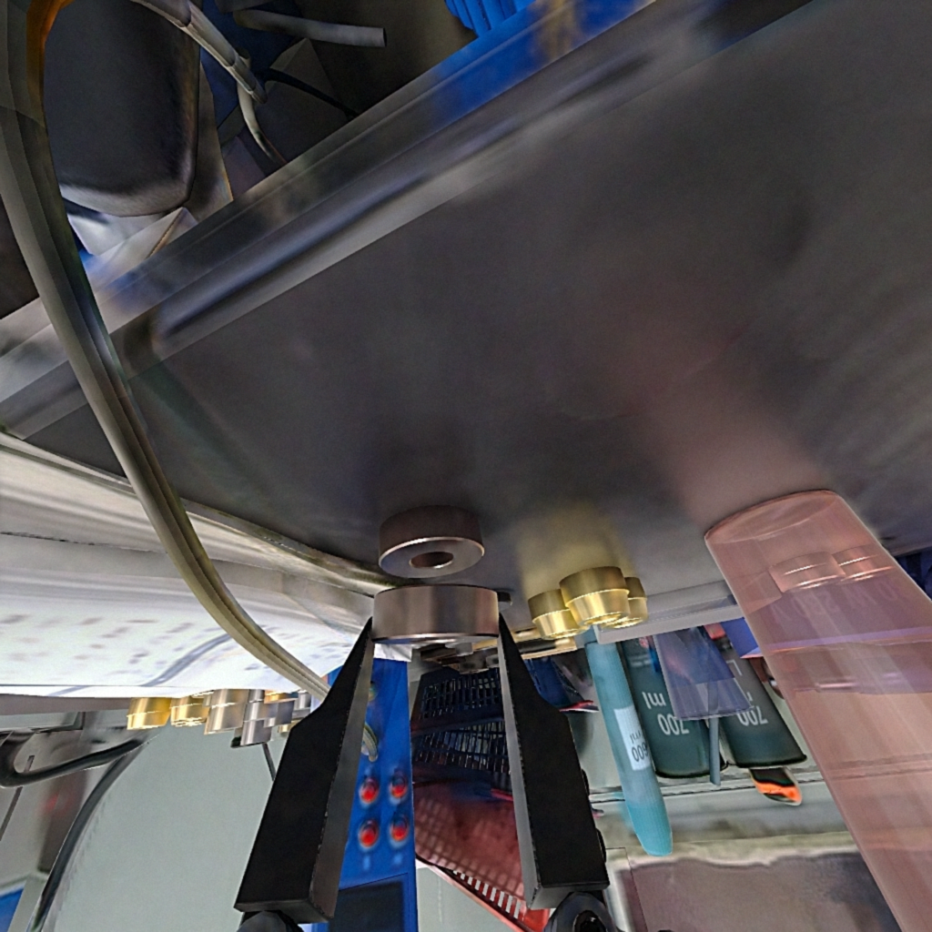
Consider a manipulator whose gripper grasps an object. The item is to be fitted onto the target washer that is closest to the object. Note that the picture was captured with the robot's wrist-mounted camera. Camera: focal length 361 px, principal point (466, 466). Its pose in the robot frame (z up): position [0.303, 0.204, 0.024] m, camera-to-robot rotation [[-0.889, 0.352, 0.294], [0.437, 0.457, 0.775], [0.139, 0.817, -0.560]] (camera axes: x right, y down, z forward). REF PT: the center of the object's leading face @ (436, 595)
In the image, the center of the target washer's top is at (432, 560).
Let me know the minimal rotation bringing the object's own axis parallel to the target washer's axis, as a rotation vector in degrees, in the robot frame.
[3, -8, 0]
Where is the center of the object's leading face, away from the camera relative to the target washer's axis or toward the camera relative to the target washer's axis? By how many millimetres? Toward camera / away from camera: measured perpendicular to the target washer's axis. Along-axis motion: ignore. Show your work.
Leading end at (436, 595), target washer at (432, 560)
Gap along the axis ≈ 15.8 mm
Pushed straight on, it lands at (432, 549)
Its miss has a component of 11.0 px toward the camera
Scale that way ≈ 1.01 px/mm
Offset = 11.0 / 1.01 = 10.9 mm
Final answer: Toward, 10.9 mm
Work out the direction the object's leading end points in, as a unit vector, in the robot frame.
[-0.14, -0.05, -0.99]
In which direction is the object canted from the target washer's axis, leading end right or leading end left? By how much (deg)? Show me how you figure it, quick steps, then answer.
Leading end at (436, 595)
10 mm back along its center line: (436, 628)
If it were straight, that would be at (439, 627)
The difference has a component of 3.1 px left
At about 3.21 px/mm, that's 3.1 / 3.21 = 1.0 mm
Its back end leans asin(1.0 / 10) = 6° that way, so its leading end points right
Final answer: Right, 6°
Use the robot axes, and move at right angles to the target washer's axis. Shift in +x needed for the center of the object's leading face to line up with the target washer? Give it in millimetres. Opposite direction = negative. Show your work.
Move right ≈ -0.3 mm, along [-0.88, 0.48, 0.00]
Move away from the camera ≈ 11.0 mm, along [0.48, 0.88, 0.00]
x: -0.3 × -0.88 + 11.0 × 0.48 = 5.5 mm
Final answer: 5.5
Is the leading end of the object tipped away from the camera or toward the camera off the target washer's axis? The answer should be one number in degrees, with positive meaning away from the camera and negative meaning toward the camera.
-6
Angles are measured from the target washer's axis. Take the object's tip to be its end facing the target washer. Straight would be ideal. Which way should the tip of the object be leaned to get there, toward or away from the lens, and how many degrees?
Away from the lens, 6°
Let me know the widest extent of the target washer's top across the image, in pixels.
107 px
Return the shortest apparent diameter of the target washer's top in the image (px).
38 px
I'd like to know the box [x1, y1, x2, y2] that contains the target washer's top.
[378, 538, 484, 578]
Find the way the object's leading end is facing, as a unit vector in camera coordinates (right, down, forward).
[-0.04, -0.88, 0.48]
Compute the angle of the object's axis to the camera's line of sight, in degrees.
81°
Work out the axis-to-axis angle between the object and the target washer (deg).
8°
